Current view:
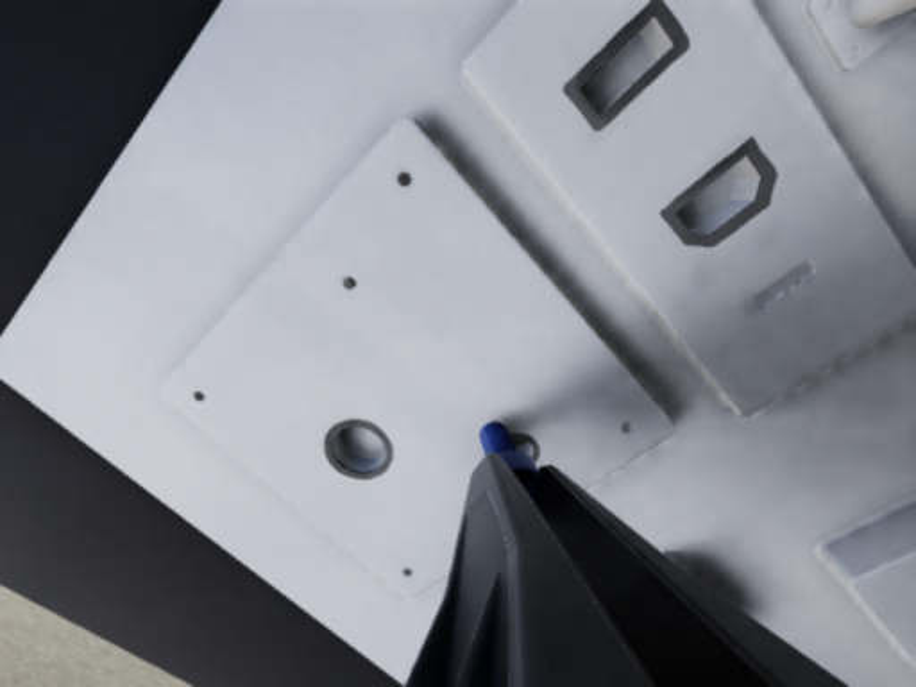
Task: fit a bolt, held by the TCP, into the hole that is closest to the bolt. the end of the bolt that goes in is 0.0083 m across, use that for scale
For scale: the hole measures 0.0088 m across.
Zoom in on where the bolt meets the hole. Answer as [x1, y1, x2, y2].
[400, 350, 580, 530]
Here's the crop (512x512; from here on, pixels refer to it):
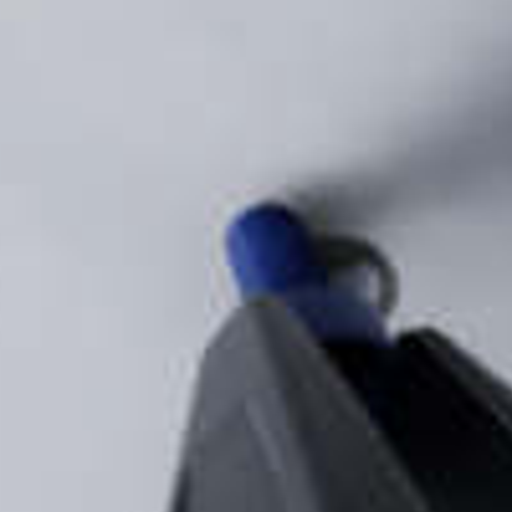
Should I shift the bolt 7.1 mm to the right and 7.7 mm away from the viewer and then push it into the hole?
Not yet. Tilt the bolt's back end 11.7° to the left and 3.6° away from the viewer, pivoting on its leading end. Then make that move, and guide it straight in.
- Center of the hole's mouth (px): (336, 289)
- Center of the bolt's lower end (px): (264, 237)
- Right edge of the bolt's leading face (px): (304, 231)
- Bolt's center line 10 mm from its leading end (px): (285, 288)
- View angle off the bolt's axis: 30.3°
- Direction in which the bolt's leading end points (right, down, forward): [-0.12, -0.27, 0.96]
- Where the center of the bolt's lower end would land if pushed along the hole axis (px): (264, 227)
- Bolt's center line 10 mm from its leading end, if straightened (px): (264, 295)
